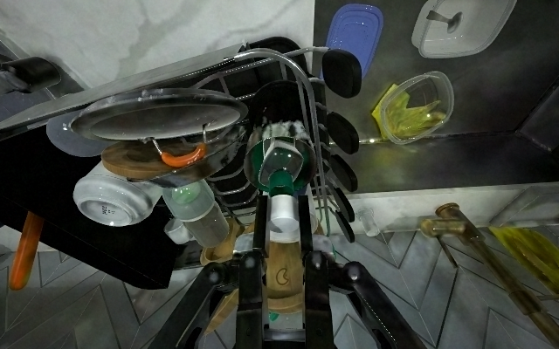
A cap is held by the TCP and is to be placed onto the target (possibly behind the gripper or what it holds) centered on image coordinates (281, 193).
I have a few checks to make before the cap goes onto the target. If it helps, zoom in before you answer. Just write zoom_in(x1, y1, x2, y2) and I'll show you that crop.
zoom_in(230, 150, 330, 250)
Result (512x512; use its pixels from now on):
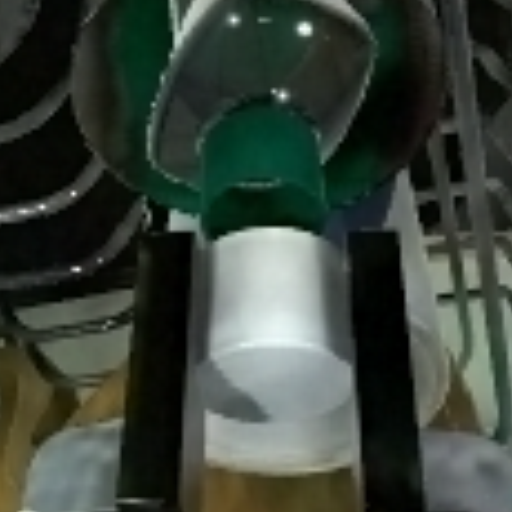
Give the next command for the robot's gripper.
Swing the cap's tail end 6° towards the camera, pivoting on its leading end. Move the cap 2.7 mm away from the camera. Then guide it straight on.
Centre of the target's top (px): (263, 220)
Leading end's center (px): (269, 273)
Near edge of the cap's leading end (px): (266, 226)
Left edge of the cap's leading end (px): (189, 276)
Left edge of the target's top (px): (199, 223)
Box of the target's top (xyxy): [199, 175, 327, 262]
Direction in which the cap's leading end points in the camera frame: [-0.01, -0.74, 0.67]
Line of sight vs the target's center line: 47°
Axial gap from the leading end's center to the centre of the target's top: 13.1 mm
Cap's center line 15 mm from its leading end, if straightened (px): (273, 360)
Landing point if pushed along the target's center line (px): (265, 208)
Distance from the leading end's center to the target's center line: 2.8 mm
